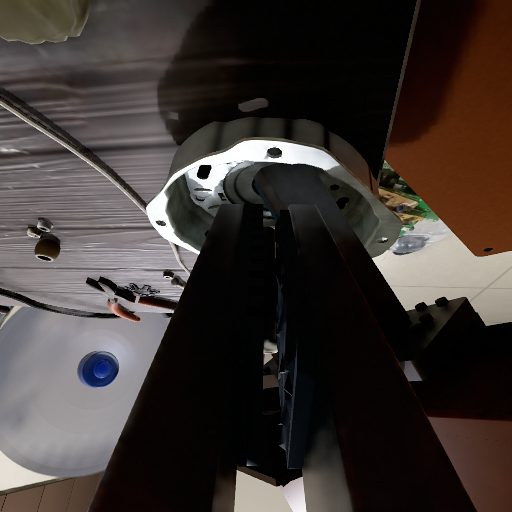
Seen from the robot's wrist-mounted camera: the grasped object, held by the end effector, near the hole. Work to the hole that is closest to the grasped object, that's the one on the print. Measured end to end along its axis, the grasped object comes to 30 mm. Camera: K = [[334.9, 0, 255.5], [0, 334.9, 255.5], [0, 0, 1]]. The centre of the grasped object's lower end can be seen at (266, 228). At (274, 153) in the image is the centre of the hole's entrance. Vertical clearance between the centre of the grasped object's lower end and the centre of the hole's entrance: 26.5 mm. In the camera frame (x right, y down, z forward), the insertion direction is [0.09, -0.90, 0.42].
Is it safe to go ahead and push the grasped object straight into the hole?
Not yet. Swing the grasped object's back end 4.6° left and 4.6° toward the camera, pivoting on its leading end. Shift the grasped object 1.9 mm away from the camera. Then slide it straight in.
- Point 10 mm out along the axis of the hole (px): (271, 180)
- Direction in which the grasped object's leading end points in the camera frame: [0.01, -0.94, 0.35]
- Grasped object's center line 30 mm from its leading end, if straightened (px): (255, 349)
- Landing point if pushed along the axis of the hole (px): (274, 148)
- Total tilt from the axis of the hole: 6.5°
